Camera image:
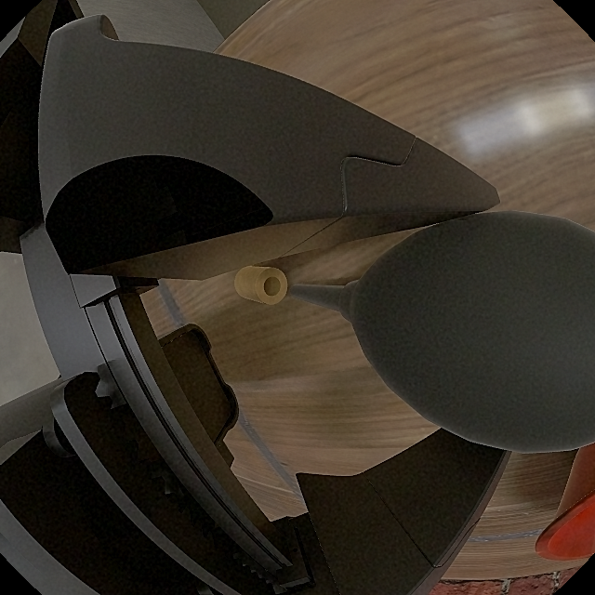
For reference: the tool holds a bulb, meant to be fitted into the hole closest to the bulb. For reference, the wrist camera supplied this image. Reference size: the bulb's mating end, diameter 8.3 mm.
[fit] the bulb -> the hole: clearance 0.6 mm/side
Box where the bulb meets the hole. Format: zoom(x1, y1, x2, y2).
zoom(230, 250, 330, 350)
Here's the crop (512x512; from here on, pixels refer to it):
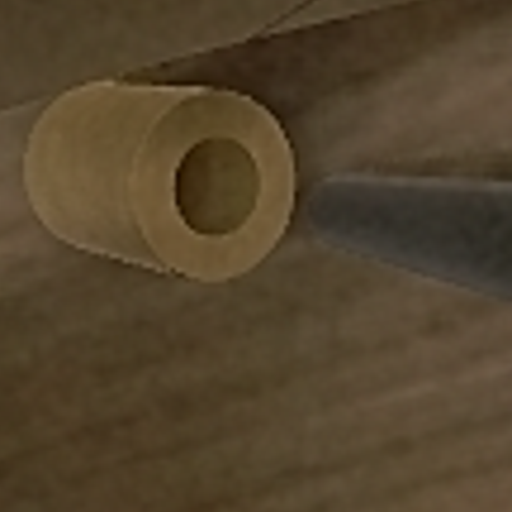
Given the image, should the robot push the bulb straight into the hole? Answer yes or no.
No. Swing the bulb's tail end 3° to the far side, pivoting on its leading end. Shift the bulb 0.0055 m to the near side. Then guide it straight in.
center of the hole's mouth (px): (217, 186)
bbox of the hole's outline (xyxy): [173, 136, 259, 236]
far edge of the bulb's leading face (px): (364, 214)
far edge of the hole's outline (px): (258, 193)
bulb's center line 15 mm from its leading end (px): (433, 225)
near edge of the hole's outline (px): (174, 179)
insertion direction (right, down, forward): [-0.59, -0.12, 0.80]
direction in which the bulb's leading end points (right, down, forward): [-0.55, -0.11, 0.83]
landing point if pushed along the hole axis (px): (264, 196)
